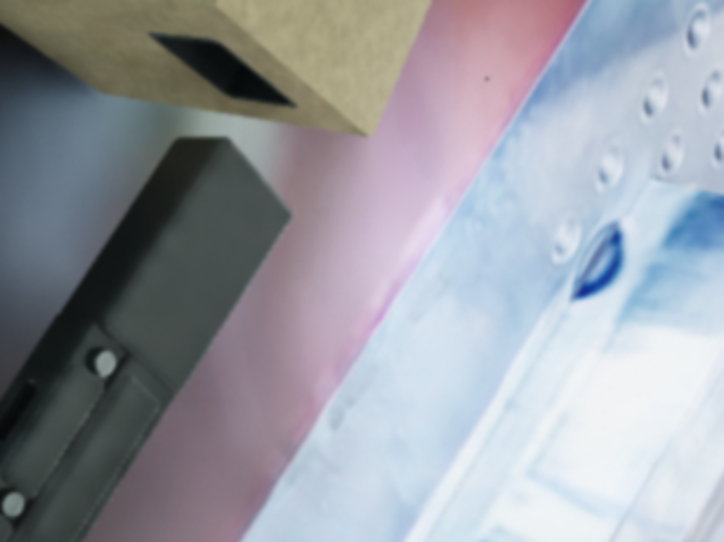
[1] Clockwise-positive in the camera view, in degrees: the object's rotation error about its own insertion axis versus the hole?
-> -10°

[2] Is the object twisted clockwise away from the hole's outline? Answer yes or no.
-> No

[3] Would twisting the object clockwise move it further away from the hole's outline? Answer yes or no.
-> No

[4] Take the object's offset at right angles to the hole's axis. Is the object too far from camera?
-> Yes

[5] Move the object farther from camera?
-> No

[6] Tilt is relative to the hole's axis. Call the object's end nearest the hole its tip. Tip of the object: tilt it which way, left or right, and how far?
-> 10° to the left

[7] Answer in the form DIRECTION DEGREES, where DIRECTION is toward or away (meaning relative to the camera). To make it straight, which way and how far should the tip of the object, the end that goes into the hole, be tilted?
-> toward 12

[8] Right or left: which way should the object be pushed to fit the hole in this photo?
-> It should be pushed to the left.

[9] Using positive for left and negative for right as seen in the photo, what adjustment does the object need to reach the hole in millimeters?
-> +7.6 mm

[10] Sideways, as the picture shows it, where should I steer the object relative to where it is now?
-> Further left
